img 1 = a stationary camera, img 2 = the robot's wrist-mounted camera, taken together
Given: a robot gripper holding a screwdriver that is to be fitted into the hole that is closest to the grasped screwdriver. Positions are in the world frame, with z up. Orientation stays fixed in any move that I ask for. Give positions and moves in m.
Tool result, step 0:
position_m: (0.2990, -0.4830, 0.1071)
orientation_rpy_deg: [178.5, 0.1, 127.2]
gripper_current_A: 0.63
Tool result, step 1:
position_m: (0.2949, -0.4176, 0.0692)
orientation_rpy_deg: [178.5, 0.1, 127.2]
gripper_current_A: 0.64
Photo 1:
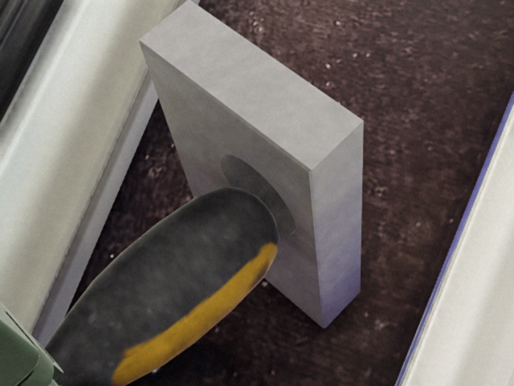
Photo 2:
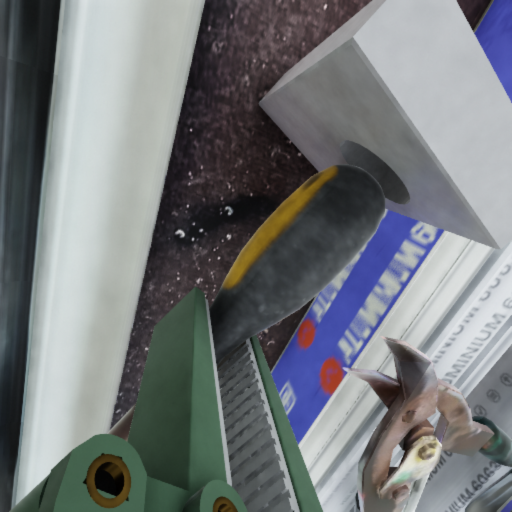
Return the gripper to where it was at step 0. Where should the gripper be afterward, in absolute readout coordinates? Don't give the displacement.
(0.2990, -0.4830, 0.1071)
